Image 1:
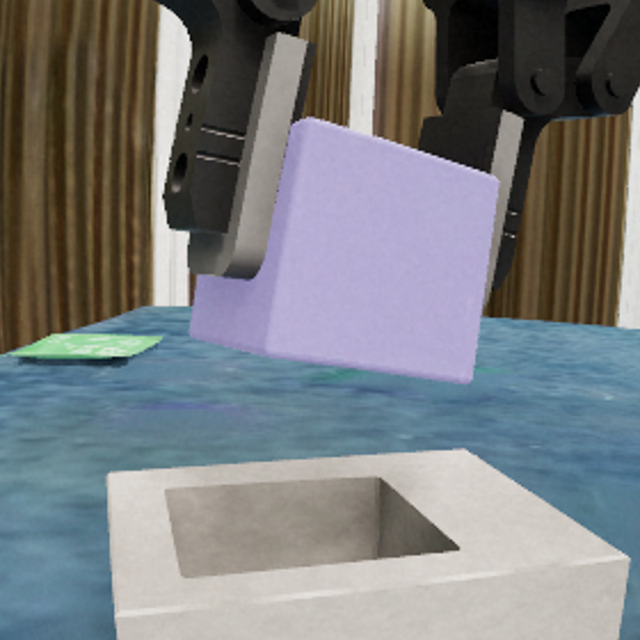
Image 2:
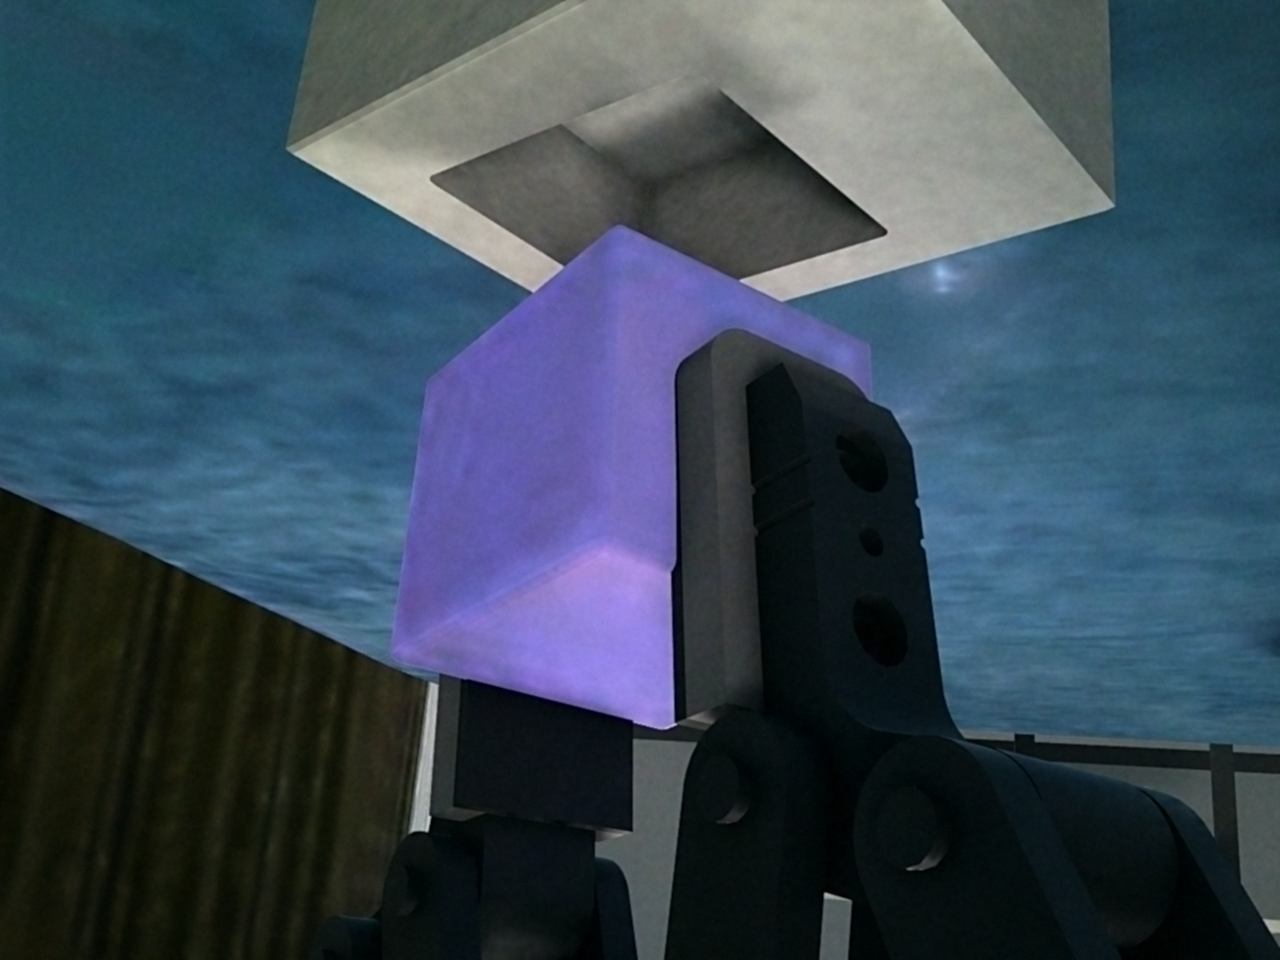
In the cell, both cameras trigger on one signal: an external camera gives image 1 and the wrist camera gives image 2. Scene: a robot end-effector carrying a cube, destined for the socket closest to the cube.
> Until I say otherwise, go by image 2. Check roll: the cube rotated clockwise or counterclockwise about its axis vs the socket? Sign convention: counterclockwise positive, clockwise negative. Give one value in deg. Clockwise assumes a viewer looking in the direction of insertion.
14
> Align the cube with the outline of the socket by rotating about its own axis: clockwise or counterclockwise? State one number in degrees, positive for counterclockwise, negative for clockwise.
-14
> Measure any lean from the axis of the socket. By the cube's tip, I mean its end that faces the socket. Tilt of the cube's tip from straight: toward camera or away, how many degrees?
Away, 10°
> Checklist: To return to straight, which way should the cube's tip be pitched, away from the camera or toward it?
The tip should be pitched 10° toward the camera.
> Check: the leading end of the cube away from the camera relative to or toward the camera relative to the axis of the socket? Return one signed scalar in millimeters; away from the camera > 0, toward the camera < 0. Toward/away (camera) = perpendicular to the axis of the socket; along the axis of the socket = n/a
-9.1
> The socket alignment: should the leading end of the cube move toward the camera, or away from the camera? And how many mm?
9.1 mm away
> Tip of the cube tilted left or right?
Left
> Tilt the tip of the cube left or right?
Right
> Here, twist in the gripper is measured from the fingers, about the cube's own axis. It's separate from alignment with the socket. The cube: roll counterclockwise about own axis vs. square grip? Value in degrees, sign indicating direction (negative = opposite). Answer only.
1
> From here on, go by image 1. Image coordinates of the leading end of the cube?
(322, 359)
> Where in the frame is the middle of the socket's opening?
(296, 517)
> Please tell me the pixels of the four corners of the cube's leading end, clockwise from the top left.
(183, 337), (361, 360), (473, 386), (267, 357)
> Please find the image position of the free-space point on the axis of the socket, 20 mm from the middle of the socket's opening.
(296, 401)
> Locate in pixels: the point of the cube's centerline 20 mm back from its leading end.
(341, 244)
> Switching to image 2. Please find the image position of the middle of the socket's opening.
(657, 207)
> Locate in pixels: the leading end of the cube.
(641, 361)
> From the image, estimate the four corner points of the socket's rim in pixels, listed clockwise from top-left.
(422, 181), (690, 60), (891, 234), (635, 311)
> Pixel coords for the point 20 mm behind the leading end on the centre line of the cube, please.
(639, 517)
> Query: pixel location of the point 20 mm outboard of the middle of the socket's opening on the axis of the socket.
(643, 349)
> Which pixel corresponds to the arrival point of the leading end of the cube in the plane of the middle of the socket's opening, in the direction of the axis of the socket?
(660, 168)
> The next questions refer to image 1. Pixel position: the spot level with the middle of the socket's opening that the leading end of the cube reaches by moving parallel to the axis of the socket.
(320, 501)
